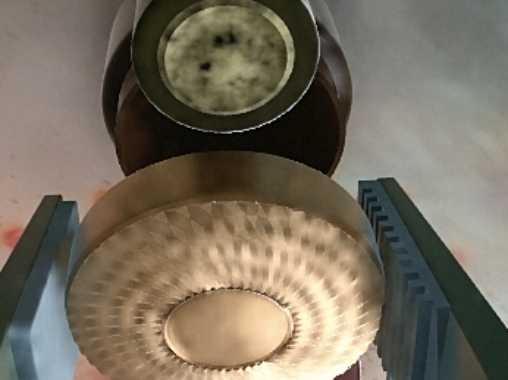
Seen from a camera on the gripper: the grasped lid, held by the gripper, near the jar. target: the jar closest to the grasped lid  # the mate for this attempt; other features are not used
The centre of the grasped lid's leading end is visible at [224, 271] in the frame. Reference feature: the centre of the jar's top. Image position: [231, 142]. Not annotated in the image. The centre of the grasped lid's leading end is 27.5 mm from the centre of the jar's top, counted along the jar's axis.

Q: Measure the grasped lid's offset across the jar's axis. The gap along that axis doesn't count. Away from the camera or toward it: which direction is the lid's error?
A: Away from the camera.
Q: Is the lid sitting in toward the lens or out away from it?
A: out
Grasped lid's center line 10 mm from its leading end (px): [226, 314]
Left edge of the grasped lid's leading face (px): [73, 280]
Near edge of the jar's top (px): [224, 39]
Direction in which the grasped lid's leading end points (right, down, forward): [-0.05, -0.61, 0.79]
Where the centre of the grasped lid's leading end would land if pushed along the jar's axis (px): [218, 175]
